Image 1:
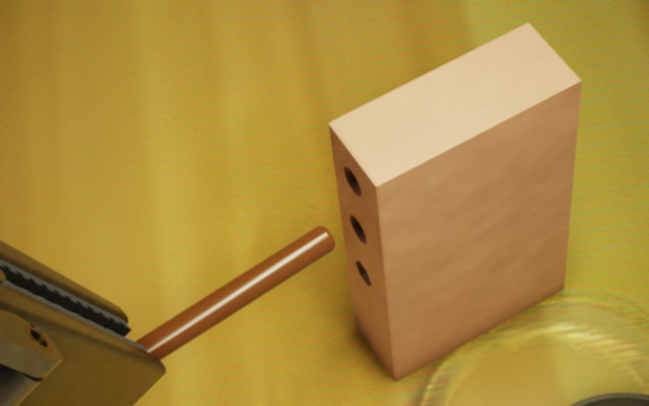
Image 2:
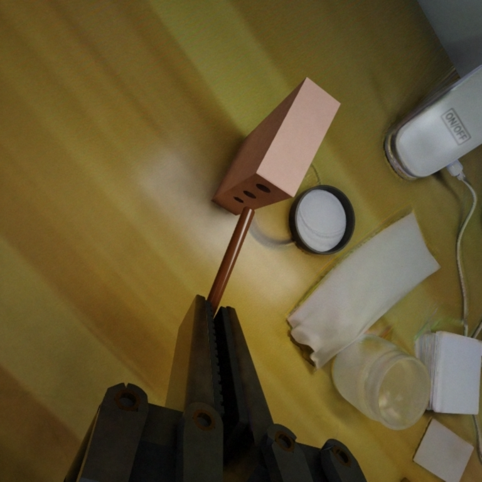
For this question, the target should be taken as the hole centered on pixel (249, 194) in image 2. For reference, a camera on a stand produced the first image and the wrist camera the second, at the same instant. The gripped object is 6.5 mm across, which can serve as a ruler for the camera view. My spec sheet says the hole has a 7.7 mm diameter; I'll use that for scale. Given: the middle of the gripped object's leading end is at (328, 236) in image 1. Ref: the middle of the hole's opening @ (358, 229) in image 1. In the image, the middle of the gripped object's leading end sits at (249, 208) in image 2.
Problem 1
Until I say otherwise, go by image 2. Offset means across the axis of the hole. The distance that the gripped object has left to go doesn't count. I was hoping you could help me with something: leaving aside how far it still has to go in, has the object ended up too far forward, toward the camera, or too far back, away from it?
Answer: forward

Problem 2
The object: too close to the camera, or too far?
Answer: Too close

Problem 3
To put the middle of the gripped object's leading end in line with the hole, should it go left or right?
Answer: left

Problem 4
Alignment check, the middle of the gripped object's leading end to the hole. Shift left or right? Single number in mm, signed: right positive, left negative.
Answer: -3

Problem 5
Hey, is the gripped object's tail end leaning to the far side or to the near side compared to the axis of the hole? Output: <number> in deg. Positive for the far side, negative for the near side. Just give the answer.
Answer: 1

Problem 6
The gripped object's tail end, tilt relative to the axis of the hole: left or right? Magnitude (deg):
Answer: 6° right

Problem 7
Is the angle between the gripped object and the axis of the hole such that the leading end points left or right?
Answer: left
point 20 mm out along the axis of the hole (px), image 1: (283, 269)
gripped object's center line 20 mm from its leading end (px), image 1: (255, 282)
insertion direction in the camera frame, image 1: [0.87, -0.45, 0.23]
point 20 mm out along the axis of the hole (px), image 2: (232, 227)
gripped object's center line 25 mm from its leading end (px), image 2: (231, 254)
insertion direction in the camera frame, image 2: [0.45, -0.88, 0.17]
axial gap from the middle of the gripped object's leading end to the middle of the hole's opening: 8 mm
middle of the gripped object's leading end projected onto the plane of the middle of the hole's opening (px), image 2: (257, 194)
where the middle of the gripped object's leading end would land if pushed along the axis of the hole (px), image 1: (360, 219)
